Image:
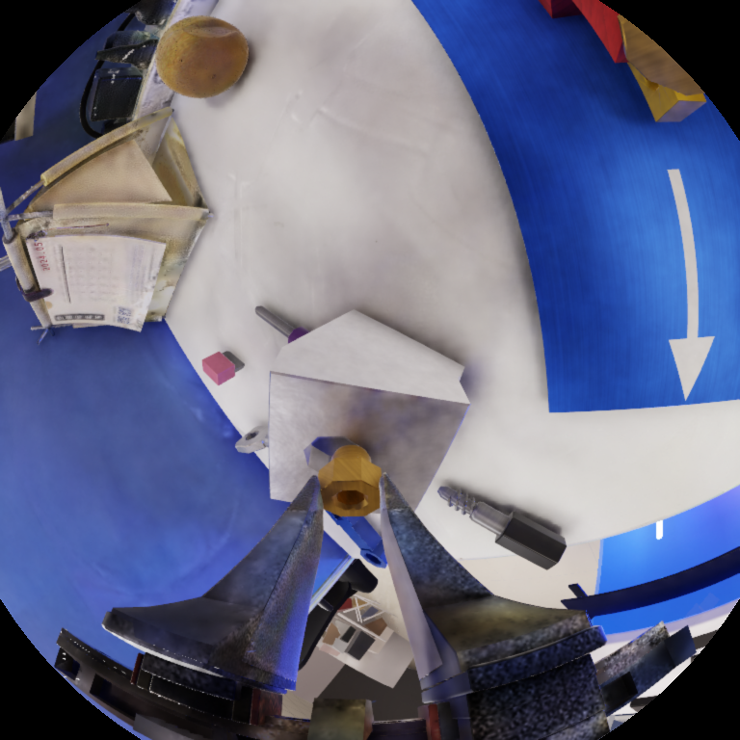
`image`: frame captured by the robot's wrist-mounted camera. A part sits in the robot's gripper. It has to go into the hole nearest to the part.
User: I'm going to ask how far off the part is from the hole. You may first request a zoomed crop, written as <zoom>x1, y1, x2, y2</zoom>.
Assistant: <zoom>290, 390, 440, 540</zoom>
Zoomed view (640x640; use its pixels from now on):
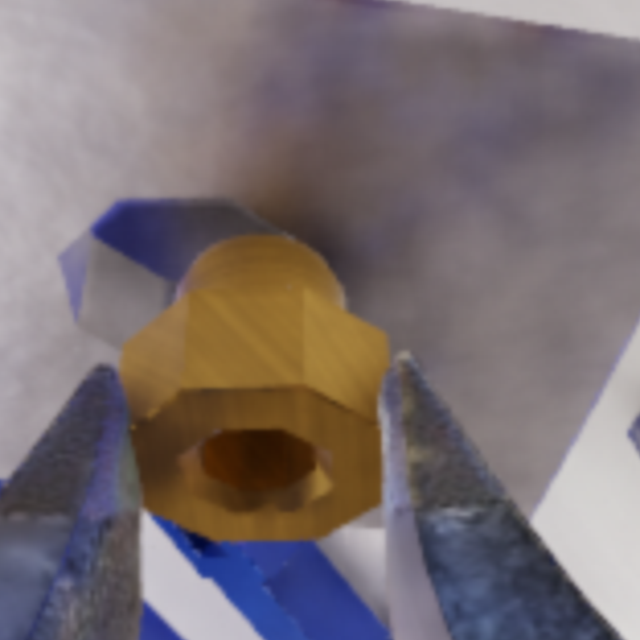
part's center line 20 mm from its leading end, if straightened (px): (255, 451)
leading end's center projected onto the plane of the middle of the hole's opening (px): (260, 279)
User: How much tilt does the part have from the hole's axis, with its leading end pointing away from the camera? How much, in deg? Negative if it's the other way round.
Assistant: -1
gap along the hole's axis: 0 mm
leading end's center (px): (260, 282)
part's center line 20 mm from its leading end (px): (257, 454)
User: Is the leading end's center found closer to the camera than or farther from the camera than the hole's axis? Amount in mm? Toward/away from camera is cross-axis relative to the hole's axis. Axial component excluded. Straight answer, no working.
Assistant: closer, 2 mm
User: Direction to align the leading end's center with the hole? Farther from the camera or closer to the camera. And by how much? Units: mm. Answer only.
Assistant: farther, 2 mm
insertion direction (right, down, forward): [-0.02, -0.49, 0.87]
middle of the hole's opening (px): (189, 290)
